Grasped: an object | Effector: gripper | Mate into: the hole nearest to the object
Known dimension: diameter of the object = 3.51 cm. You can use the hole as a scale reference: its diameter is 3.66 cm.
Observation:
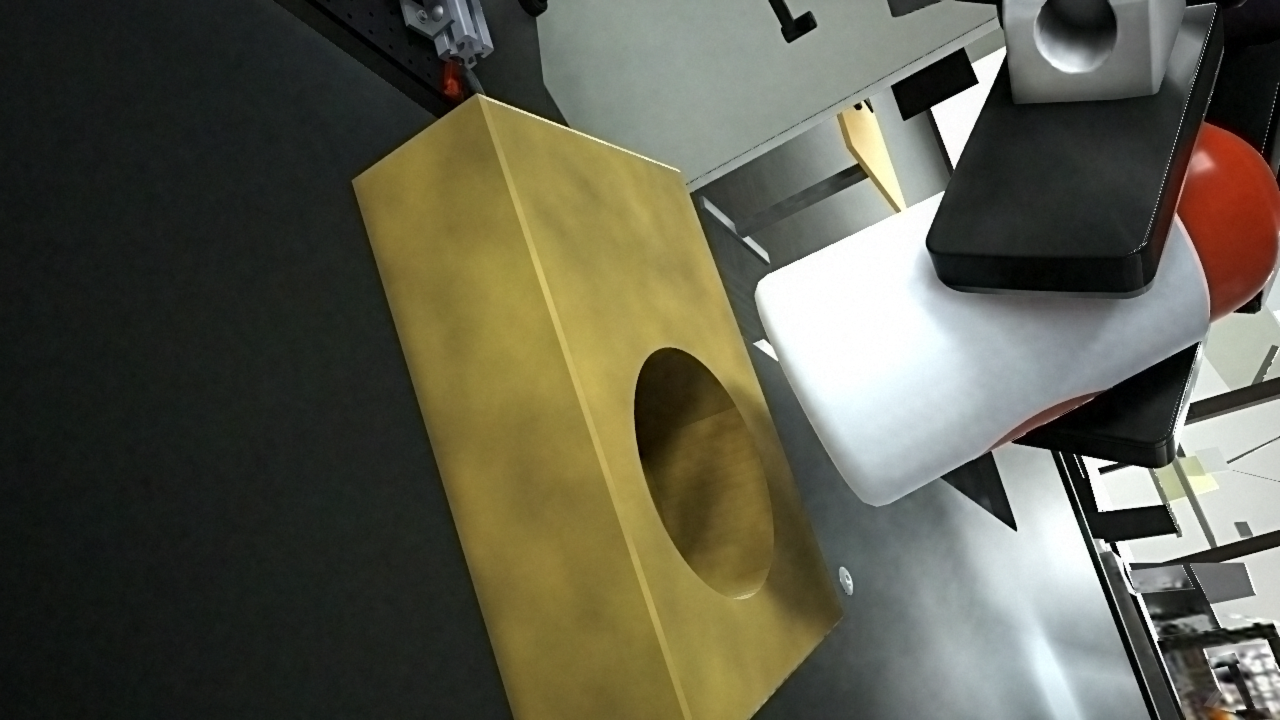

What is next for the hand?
Swing the object's back end 7 deg down in the image and 13 deg closer to the camera, pivoting on its leading end. Shift the object 4.7 mm down in the image and 5.2 mm closer to the camera. Then guide it straight in.

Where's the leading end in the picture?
(807, 396)

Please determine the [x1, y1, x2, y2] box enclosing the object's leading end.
[748, 288, 866, 510]

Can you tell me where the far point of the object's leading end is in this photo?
(818, 398)

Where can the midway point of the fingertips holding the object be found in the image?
(1056, 367)

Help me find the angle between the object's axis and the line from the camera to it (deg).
85

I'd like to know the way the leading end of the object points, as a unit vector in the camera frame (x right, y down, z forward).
[-0.86, 0.46, 0.24]

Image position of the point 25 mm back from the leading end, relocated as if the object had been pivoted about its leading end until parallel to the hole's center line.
(988, 329)

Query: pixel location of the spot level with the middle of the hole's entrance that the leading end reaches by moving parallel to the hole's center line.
(713, 431)

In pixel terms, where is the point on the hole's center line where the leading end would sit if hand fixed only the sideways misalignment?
(808, 433)
